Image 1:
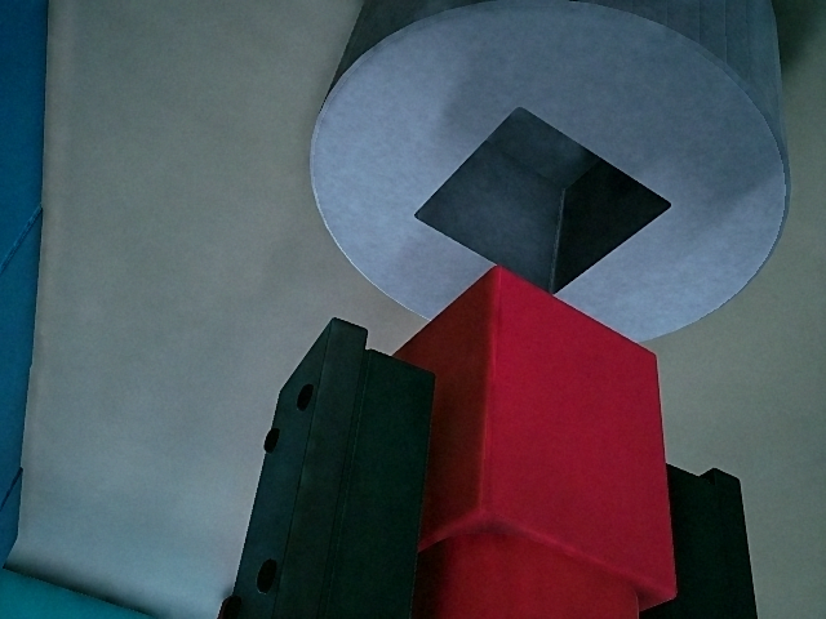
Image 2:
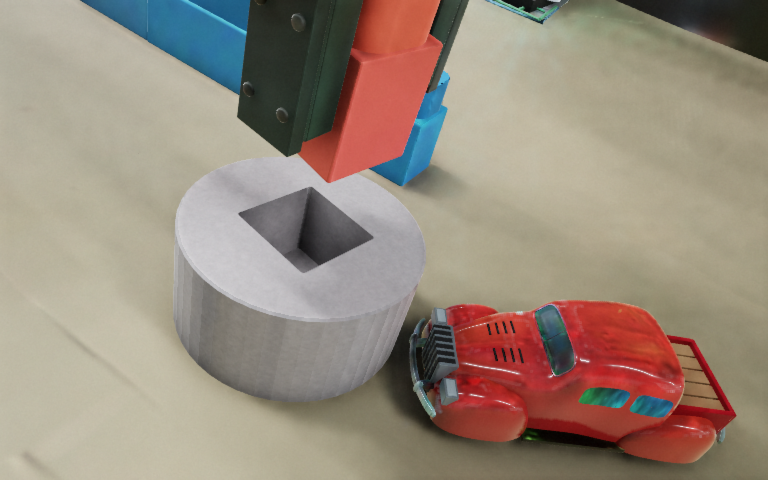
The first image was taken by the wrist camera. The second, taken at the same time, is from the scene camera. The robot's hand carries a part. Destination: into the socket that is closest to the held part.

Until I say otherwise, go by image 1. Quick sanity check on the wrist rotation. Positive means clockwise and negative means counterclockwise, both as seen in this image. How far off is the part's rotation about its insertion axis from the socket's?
2°
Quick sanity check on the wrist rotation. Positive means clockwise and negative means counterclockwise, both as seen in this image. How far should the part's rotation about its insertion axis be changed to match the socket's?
-2°
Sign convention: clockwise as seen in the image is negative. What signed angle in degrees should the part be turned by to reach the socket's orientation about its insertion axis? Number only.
2
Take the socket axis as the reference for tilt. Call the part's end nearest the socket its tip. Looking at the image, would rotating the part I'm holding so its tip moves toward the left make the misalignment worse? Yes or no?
Yes
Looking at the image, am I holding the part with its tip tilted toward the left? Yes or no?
Yes
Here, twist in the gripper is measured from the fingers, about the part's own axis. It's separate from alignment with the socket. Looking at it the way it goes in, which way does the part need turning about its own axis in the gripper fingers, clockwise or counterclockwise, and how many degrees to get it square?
7° counterclockwise
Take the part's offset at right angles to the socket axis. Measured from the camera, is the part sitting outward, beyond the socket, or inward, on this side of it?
Inward
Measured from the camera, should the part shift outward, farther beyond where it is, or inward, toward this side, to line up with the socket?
Outward
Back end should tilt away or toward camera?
away
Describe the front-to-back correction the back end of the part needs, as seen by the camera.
Leaning away from the camera
